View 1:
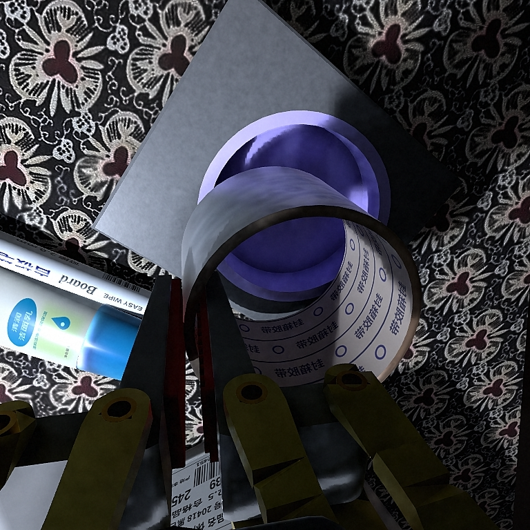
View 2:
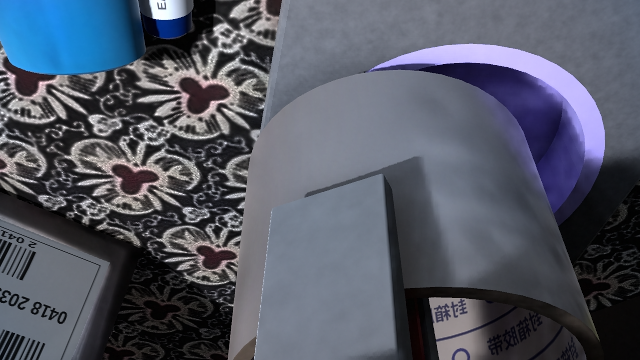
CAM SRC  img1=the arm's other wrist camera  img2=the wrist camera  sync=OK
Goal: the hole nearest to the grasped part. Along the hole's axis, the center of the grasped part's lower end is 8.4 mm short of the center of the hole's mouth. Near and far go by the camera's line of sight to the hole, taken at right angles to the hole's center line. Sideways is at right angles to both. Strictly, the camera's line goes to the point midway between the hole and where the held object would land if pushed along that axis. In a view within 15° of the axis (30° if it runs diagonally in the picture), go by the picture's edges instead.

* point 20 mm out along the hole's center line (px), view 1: (305, 228)
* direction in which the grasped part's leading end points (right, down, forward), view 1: [-0.19, -0.41, 0.89]
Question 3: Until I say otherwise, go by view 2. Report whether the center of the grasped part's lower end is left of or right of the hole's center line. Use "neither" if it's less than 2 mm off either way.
left
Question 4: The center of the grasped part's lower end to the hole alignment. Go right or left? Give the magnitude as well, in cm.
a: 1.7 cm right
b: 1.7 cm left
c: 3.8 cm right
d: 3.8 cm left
a
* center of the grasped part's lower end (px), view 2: (387, 180)
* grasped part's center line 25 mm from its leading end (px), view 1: (282, 277)
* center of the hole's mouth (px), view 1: (296, 215)
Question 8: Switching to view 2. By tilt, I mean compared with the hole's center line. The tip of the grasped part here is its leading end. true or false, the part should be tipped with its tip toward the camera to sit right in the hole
false
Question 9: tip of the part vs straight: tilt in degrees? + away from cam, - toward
-4°
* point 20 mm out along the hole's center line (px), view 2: (457, 225)
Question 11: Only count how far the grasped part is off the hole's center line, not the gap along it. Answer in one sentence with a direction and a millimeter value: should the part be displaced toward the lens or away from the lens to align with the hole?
It should be displaced 10 mm away from the lens.
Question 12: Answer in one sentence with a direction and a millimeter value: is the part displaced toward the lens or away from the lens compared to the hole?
It is displaced 10 mm toward the lens.
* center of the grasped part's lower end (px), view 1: (269, 252)
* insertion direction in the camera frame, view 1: [-0.12, -0.40, 0.91]
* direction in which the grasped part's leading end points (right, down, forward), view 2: [-0.01, -0.74, 0.68]
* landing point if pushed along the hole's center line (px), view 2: (385, 161)
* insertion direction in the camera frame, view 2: [0.00, -0.69, 0.73]
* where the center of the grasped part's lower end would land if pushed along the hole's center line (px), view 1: (267, 246)
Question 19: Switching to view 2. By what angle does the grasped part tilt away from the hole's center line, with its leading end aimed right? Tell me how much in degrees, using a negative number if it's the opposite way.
0
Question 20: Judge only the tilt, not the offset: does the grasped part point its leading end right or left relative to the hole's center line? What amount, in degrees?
0°
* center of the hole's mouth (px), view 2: (447, 176)
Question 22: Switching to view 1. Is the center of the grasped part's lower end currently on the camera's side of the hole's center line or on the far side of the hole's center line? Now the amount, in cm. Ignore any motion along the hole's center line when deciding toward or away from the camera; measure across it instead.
0.7 cm to the far side
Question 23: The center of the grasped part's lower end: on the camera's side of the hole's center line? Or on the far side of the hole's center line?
far side
